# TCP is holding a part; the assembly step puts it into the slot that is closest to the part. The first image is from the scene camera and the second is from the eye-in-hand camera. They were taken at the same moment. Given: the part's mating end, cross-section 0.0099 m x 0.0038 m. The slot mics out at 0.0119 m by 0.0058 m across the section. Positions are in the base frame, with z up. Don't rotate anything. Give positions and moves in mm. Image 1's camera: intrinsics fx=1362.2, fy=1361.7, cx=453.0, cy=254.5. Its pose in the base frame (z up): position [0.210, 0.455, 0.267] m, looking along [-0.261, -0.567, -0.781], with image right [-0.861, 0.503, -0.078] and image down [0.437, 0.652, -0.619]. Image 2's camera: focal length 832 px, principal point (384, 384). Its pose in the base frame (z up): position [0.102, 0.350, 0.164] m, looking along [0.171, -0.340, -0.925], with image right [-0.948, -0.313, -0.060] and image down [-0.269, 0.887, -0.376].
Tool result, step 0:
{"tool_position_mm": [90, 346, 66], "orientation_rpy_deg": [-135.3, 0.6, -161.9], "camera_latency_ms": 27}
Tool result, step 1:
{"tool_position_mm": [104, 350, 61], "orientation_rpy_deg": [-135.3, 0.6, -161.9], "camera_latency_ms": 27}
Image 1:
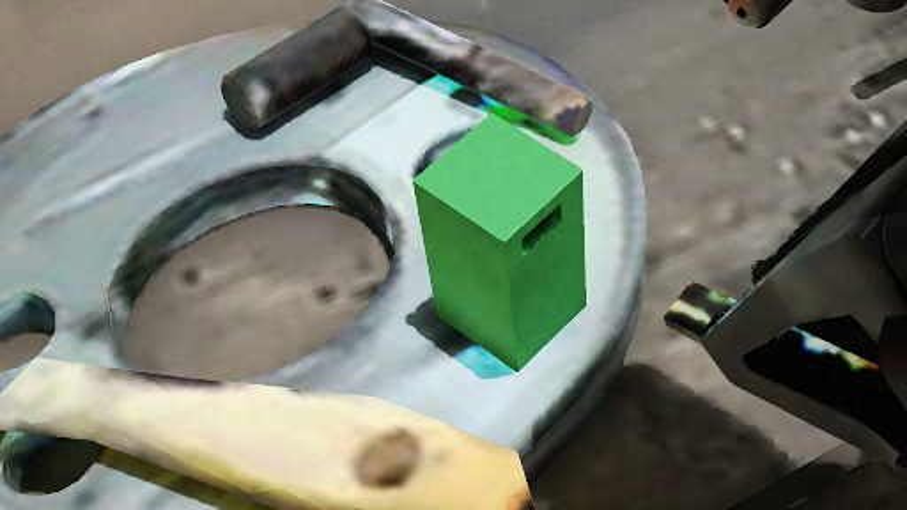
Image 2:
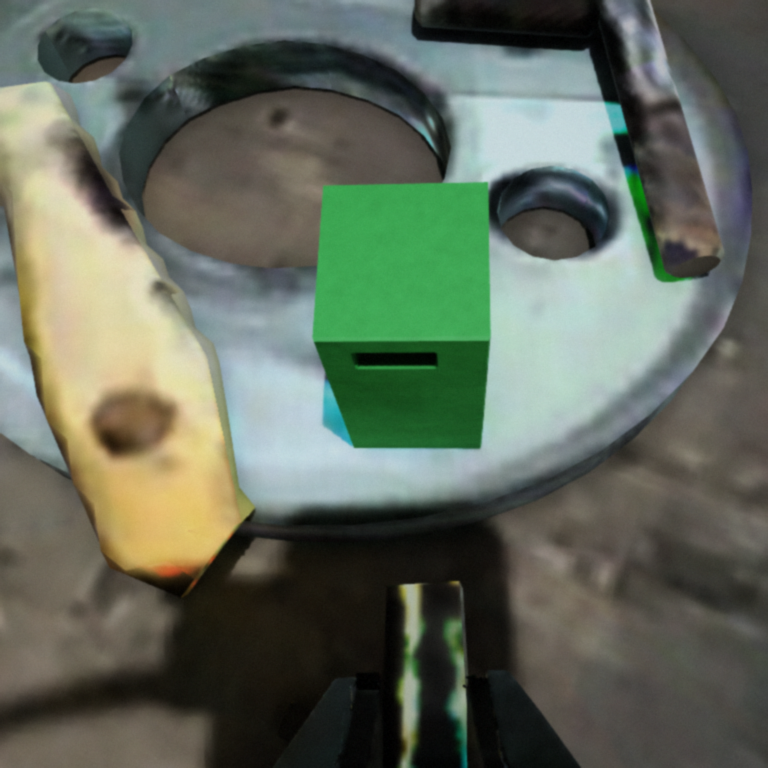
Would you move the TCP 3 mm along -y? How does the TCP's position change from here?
[0, -3, 0]
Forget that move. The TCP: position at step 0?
[90, 346, 66]
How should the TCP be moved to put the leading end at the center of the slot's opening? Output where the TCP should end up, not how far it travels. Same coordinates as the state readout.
[117, 322, 64]
